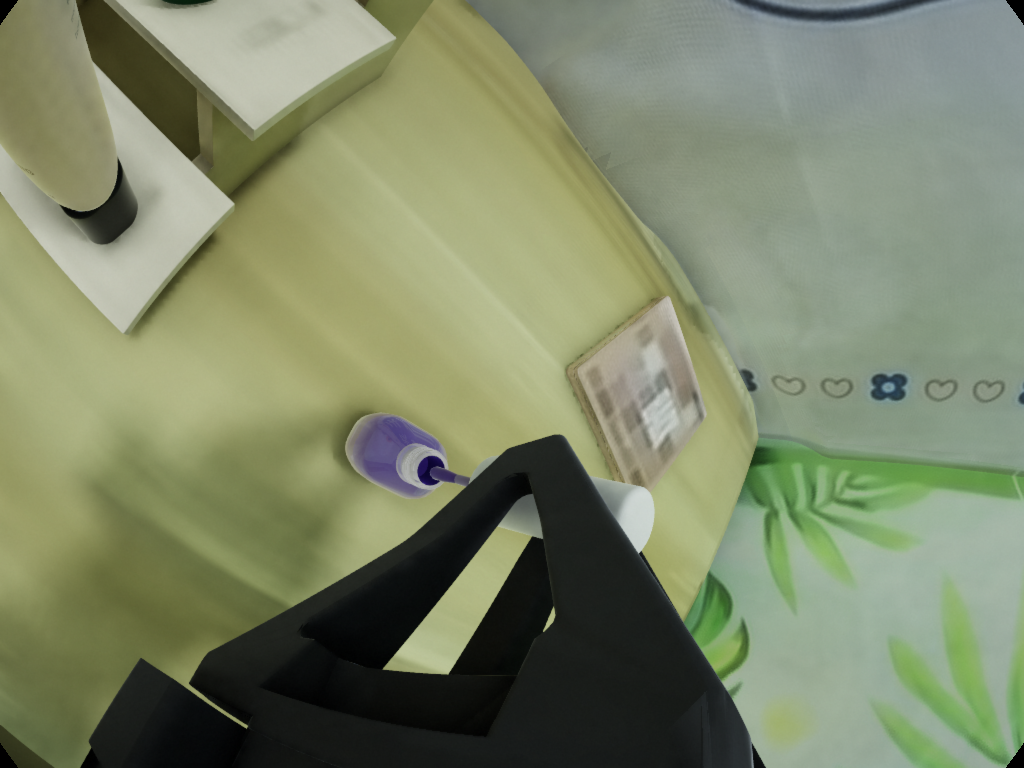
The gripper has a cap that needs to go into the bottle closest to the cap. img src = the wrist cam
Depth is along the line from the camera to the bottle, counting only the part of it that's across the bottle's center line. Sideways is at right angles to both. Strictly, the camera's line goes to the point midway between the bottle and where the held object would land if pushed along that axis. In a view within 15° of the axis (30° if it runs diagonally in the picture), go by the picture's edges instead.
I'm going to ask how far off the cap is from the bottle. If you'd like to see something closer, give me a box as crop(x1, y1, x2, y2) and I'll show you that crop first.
crop(390, 410, 490, 510)
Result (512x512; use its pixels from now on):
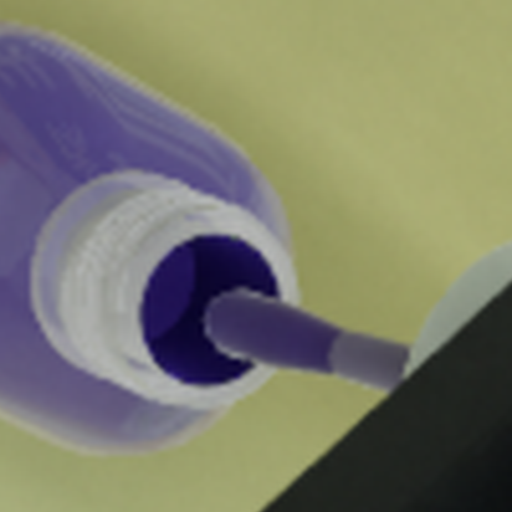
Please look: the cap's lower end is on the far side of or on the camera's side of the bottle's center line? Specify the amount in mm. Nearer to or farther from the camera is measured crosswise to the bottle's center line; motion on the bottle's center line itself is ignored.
camera's side, 0.2 mm
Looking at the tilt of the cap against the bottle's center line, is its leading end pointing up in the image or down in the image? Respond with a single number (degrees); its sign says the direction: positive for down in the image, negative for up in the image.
4
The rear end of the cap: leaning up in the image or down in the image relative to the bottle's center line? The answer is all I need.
up
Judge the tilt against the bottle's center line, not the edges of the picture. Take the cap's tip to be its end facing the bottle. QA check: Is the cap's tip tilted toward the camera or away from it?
The tip is tilted 7° toward the camera.
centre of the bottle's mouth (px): (212, 311)
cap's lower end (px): (224, 318)
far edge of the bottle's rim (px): (274, 337)
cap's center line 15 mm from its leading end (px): (377, 363)
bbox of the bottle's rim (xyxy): [143, 237, 279, 384]
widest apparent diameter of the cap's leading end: 68 px
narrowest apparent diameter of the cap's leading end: 56 px
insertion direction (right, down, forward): [-0.58, 0.00, 0.82]
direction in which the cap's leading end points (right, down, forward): [-0.68, 0.00, 0.73]
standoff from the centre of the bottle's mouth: 2.1 mm
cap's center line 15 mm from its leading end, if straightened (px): (345, 369)
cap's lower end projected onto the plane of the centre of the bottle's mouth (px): (209, 312)
